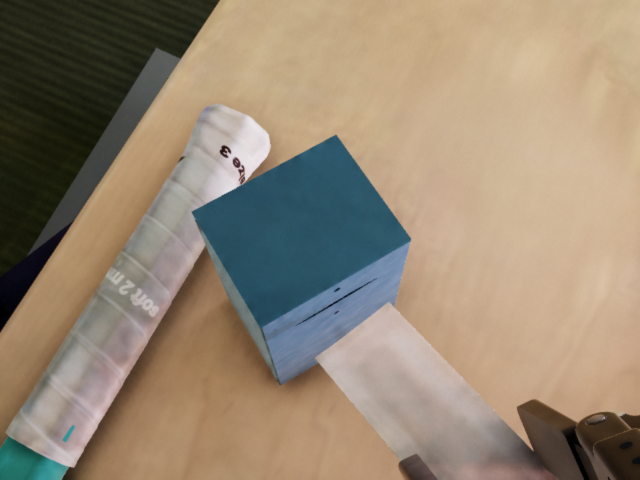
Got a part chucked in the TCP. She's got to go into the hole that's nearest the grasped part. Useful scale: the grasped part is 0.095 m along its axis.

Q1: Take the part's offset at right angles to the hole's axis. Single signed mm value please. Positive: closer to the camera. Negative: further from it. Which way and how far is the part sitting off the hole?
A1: 3

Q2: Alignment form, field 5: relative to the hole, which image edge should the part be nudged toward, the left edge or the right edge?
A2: Right edge

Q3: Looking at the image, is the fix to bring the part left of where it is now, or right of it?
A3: The fix is to bring it right.

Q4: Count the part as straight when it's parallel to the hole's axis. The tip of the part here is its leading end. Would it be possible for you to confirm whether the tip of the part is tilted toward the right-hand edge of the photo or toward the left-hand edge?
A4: It is tilted toward the left-hand edge.

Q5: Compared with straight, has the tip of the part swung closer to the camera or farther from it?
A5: farther

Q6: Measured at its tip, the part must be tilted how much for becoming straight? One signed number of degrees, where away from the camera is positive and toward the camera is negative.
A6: -12°
